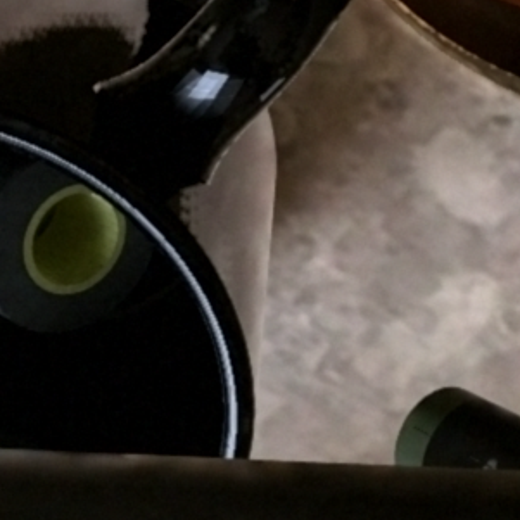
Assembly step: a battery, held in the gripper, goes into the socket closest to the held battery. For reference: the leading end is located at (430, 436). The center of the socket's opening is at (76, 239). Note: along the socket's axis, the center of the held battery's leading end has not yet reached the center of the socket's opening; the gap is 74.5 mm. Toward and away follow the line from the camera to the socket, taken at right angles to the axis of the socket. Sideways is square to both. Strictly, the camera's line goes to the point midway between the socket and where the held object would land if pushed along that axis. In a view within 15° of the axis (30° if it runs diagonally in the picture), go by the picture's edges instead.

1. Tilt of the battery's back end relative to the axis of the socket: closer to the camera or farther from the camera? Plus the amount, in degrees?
closer, 9°

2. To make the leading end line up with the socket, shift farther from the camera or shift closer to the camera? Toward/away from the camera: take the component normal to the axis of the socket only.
closer

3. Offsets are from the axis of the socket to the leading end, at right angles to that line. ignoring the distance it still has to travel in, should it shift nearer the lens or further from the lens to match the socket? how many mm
nearer the lens, 4 mm

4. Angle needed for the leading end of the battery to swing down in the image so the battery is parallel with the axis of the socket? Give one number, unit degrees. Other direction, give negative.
-1

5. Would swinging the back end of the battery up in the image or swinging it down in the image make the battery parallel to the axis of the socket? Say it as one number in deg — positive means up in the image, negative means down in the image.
-1
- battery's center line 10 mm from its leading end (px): (486, 466)
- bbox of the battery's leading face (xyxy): [386, 383, 472, 490]
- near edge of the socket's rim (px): (40, 219)
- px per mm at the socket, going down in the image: 6.4
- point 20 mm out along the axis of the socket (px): (150, 281)
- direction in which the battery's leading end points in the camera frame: [-0.65, -0.22, 0.73]
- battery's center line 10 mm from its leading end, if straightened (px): (492, 471)
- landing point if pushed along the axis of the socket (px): (92, 248)
